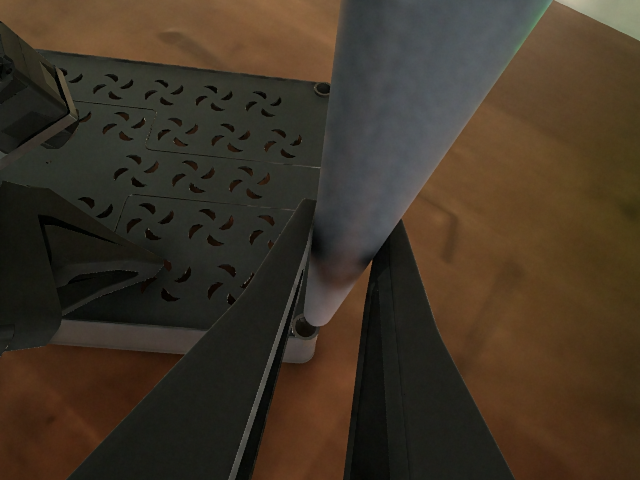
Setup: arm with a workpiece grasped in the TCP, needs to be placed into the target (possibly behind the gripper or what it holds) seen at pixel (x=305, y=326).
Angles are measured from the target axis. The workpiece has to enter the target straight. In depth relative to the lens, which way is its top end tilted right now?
Toward the lens

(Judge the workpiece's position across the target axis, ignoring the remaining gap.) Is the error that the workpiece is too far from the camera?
Yes

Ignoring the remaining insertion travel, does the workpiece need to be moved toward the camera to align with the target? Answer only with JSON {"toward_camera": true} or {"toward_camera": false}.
{"toward_camera": true}

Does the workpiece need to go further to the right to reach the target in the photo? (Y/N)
N

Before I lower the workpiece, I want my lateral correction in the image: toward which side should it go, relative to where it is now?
The left.

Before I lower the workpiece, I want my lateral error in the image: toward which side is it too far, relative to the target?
The right.
